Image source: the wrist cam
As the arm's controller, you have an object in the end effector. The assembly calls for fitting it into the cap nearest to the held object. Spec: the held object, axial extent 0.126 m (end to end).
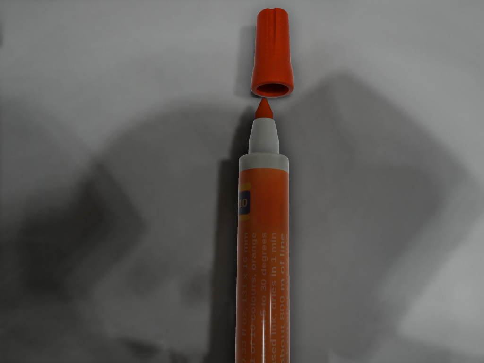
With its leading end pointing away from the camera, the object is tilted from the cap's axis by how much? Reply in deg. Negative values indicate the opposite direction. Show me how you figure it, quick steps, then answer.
If it were straight, the object would be seen about 68° from end-on
It's seen about 65° from end-on
Its rear end leans 68 - 65 = 3° towards the camera, so its leading end points away from the camera
=> 3
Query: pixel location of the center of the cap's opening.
(272, 90)
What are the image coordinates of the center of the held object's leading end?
(264, 98)
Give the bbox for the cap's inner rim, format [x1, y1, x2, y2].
[256, 83, 288, 96]
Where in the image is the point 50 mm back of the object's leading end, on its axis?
(263, 245)
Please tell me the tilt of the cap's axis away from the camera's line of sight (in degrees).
67°
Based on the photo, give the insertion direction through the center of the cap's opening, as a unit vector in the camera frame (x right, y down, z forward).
[0.02, -0.99, 0.16]
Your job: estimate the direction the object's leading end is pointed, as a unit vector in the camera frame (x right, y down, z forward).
[0.02, -0.98, 0.22]
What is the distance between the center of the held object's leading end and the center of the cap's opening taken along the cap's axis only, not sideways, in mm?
2.9 mm
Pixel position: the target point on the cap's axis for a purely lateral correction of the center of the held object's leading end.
(272, 98)
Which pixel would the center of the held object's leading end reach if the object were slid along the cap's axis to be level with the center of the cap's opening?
(264, 90)
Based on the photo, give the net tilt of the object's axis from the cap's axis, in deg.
3°
